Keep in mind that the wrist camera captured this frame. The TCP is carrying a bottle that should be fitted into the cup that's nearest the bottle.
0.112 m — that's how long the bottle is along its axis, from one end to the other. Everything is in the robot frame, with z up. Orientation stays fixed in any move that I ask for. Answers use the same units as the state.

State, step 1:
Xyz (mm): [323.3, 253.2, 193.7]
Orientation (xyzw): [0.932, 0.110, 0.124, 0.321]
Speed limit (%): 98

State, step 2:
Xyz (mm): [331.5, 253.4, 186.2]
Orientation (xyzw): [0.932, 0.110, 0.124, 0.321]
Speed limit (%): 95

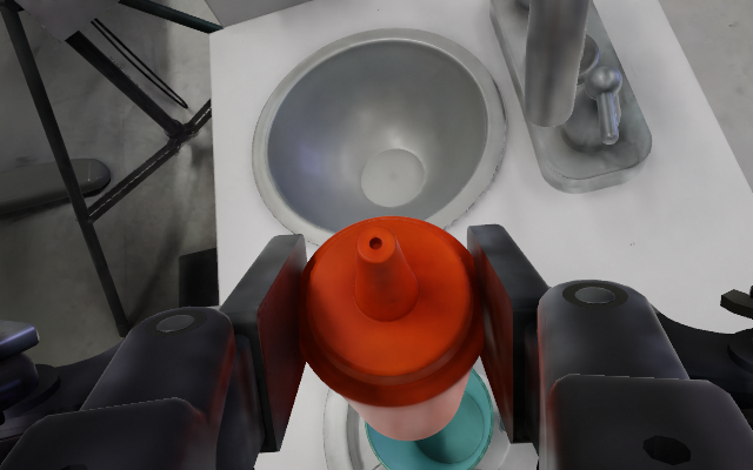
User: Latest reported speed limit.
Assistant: 95%
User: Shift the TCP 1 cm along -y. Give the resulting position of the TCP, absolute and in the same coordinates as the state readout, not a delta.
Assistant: [331.5, 243.4, 186.2]
